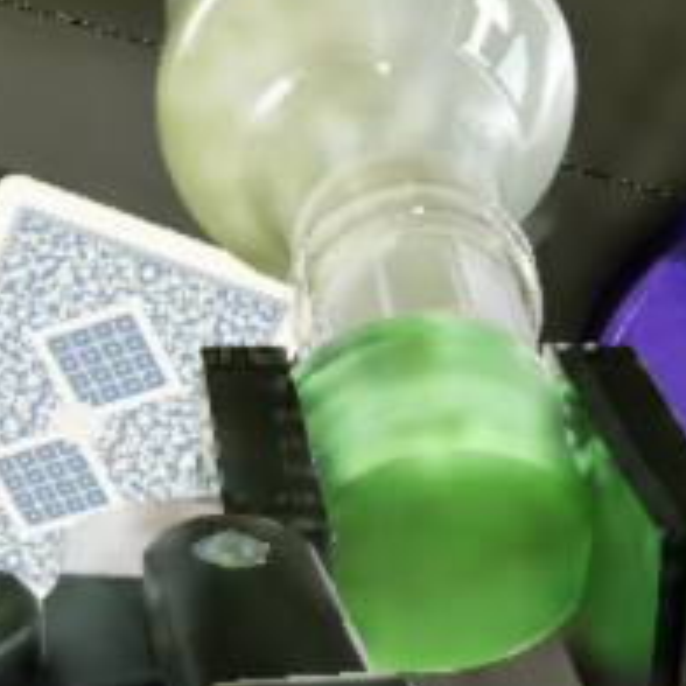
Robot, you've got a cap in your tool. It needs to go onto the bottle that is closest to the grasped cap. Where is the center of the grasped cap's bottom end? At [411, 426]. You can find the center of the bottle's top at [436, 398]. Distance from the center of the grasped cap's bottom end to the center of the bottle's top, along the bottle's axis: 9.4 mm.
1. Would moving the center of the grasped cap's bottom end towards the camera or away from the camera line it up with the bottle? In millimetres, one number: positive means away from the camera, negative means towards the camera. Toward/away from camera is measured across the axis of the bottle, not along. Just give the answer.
+3.8
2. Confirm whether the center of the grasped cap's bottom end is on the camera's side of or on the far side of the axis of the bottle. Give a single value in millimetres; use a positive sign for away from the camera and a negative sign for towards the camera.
-3.8
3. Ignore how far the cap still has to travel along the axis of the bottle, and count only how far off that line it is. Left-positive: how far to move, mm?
-2.7 mm
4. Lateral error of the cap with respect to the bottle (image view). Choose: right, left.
Left
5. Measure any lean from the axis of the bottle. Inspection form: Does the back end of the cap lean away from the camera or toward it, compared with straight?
The back end leans 8° away from the camera.
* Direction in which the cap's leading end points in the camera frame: [0.00, -0.61, 0.79]
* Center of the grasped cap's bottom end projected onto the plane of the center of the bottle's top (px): [399, 370]
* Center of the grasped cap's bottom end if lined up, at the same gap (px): [450, 455]
